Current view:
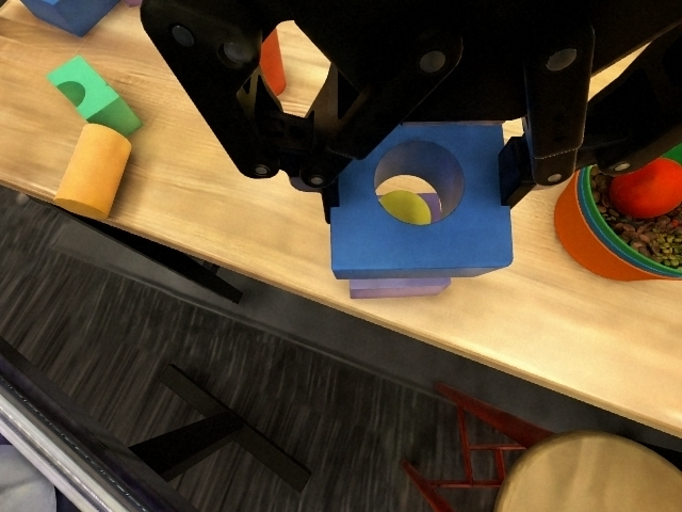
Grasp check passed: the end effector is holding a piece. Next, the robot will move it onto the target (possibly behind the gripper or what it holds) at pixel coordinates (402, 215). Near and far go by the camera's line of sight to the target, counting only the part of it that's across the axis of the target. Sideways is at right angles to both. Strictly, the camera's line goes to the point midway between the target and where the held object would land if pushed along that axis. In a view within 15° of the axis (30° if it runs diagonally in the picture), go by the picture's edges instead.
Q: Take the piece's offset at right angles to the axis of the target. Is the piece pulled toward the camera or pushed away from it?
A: pulled
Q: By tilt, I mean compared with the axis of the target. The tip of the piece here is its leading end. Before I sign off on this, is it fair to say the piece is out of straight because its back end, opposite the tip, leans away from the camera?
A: No
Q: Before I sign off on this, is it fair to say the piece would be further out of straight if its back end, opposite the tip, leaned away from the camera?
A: No
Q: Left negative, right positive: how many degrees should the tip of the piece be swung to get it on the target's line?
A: 3°
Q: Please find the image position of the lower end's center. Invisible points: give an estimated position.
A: (404, 208)
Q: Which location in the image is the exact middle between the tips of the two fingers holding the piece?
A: (407, 212)
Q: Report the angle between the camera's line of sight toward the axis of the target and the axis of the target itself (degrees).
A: 27
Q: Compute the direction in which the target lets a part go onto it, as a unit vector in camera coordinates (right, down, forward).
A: [0.03, 0.31, 0.95]
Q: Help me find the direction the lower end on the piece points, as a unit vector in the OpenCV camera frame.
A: [0.03, 0.16, 0.99]
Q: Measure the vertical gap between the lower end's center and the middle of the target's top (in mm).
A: 39
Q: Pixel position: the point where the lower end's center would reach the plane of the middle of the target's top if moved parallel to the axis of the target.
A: (395, 235)
